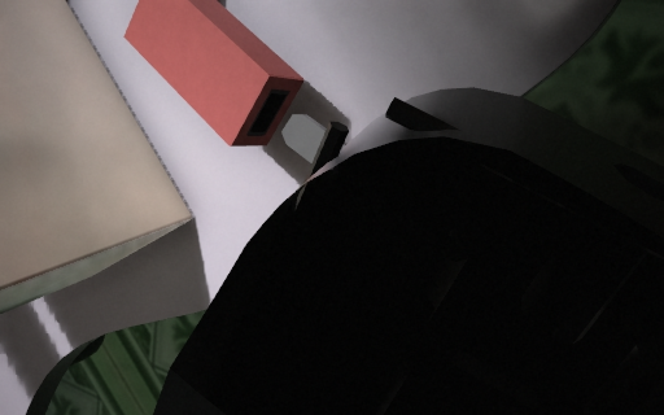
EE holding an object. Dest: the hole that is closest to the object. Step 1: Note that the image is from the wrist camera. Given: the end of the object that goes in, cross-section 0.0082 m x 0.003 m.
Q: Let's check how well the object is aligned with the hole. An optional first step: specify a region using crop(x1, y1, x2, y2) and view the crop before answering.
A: crop(200, 30, 330, 160)
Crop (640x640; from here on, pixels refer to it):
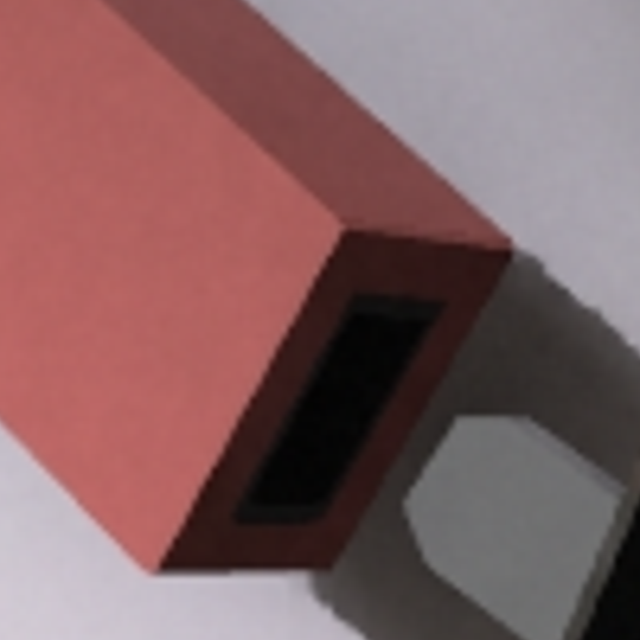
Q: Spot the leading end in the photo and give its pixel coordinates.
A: (437, 461)
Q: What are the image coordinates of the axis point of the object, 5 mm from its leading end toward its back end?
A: (515, 519)
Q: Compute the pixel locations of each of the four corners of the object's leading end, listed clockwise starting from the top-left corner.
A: (458, 399), (482, 401), (417, 520), (392, 520)
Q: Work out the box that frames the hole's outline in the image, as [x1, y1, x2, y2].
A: [245, 313, 428, 505]
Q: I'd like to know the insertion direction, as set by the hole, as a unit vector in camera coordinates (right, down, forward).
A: [-0.66, -0.65, 0.37]
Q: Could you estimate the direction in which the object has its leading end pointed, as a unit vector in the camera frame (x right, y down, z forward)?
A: [-0.75, -0.59, 0.31]
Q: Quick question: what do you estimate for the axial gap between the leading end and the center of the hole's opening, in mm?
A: 5.9 mm
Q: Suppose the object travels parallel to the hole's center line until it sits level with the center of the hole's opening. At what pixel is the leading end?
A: (358, 385)
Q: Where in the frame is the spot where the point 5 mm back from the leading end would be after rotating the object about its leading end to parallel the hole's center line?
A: (505, 526)
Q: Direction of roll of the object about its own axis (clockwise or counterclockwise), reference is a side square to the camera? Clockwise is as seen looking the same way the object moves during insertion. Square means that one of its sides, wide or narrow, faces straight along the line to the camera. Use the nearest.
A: Counterclockwise
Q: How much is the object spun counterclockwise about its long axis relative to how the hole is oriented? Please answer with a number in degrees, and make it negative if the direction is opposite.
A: -4
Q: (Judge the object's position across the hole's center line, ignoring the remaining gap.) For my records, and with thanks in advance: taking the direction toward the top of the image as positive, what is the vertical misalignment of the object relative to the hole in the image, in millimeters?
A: +1.6 mm
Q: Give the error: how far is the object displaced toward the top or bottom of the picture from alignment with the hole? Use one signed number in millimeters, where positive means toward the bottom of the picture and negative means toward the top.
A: -1.6 mm
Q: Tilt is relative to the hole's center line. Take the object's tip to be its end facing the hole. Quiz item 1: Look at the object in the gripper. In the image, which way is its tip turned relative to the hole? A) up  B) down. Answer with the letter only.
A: B
